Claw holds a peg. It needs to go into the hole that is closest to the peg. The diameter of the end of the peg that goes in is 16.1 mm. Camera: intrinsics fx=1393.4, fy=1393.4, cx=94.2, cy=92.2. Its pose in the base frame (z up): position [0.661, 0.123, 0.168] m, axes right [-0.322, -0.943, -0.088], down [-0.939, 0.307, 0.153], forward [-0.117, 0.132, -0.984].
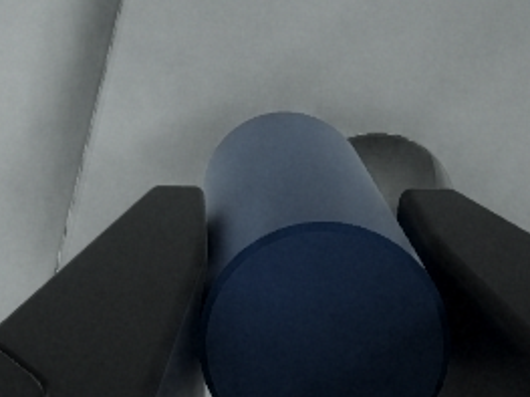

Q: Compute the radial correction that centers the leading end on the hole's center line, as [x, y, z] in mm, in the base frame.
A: [-8.0, -8.4, 0.0]
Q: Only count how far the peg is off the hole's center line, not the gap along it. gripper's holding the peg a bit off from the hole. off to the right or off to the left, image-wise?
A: to the left
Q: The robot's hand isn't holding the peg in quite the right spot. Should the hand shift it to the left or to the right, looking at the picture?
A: It should shift it to the right.
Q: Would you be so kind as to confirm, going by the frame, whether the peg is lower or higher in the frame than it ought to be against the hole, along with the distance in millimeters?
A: Higher, 4.8 mm
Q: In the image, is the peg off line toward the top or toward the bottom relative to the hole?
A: Toward the top
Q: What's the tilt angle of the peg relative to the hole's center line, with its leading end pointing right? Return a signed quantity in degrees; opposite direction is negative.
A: 0
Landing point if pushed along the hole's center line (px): [279, 164]
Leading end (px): [284, 191]
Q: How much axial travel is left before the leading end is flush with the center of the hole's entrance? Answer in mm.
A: Hard to tell when looking along the axis: probably 5 to 21 mm. A side view would settle it.
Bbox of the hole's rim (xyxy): [297, 133, 454, 285]
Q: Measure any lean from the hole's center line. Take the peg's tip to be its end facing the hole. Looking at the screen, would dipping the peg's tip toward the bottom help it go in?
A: No
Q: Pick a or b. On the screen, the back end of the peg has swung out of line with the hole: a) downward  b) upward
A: b
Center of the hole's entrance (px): [376, 210]
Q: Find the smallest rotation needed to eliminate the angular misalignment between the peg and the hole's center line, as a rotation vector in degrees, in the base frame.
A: [-1, -1, 0]
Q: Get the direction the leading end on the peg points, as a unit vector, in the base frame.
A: [-0.03, 0.01, -1.00]
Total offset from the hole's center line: 11.5 mm
